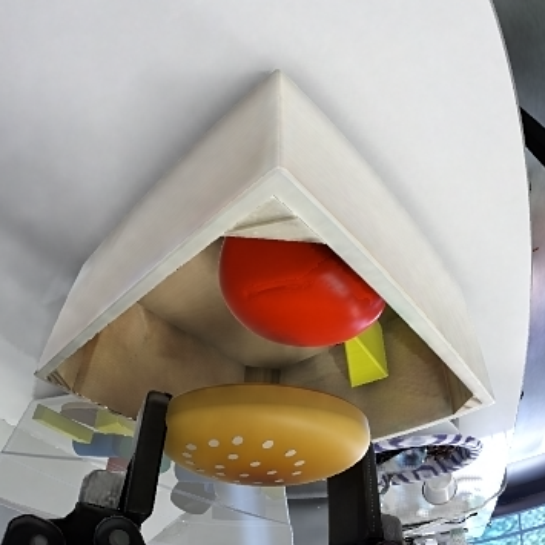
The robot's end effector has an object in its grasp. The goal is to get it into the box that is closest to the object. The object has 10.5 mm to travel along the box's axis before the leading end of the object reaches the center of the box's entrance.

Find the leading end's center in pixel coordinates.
(263, 427)
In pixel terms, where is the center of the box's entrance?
(261, 404)
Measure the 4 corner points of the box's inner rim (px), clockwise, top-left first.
(43, 377), (273, 194), (483, 404), (257, 465)
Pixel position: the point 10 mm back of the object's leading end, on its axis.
(261, 455)
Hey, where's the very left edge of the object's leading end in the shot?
(162, 418)
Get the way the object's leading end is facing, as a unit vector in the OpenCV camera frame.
[0.08, -0.72, 0.69]
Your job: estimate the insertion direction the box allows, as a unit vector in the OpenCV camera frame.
[0.09, -0.73, 0.67]
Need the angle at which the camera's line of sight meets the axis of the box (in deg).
66 degrees
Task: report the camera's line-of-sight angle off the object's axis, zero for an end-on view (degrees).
69 degrees
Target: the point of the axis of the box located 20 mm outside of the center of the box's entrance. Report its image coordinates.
(257, 458)
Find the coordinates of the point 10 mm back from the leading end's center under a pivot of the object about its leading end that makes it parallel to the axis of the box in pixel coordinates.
(260, 456)
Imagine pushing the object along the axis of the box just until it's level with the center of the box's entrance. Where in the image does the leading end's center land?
(265, 399)
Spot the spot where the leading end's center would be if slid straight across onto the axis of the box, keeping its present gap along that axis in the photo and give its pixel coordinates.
(259, 432)
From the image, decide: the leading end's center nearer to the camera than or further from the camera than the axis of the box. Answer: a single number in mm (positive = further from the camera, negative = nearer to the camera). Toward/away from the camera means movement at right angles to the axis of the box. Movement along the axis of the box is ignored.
-5.1
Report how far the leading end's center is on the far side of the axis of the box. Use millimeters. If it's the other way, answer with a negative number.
-5.1
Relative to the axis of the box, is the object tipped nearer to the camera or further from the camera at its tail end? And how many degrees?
nearer, 1 degree
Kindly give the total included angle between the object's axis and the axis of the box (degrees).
1 degree
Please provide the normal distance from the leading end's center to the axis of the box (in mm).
5.2 mm
